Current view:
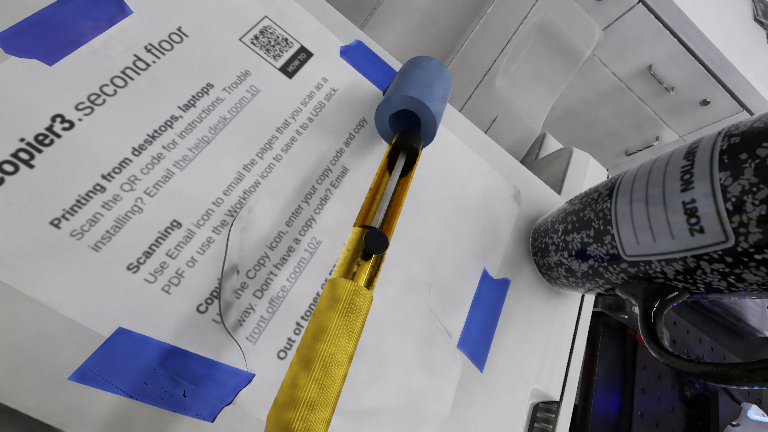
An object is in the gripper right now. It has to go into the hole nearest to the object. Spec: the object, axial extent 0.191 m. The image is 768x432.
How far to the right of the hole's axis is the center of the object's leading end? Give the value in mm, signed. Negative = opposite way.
+5.4

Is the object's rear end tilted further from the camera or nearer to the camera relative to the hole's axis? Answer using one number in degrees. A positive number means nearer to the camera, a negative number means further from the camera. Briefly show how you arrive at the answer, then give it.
If it were straight, the object would be seen about 36° from end-on
It's seen about 42° from end-on
Its rear end leans 42 - 36 = 6° further from the camera, so its leading end points nearer to the camera
So: -6

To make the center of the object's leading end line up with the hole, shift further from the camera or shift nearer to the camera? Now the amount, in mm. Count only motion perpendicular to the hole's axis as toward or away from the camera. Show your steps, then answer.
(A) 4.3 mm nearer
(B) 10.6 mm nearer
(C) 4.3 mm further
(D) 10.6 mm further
Leading end at (409, 139), hole at (405, 124)
Gap along the axis ≈ 4.9 mm
Pushed straight in, it lands at (411, 134)
Its miss has a component of 6.5 px further from the camera
Scale that way ≈ 1.52 px/mm
Offset = 6.5 / 1.52 = 4.3 mm
So: A
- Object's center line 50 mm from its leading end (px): (382, 207)
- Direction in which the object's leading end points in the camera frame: [0.29, -0.76, 0.58]
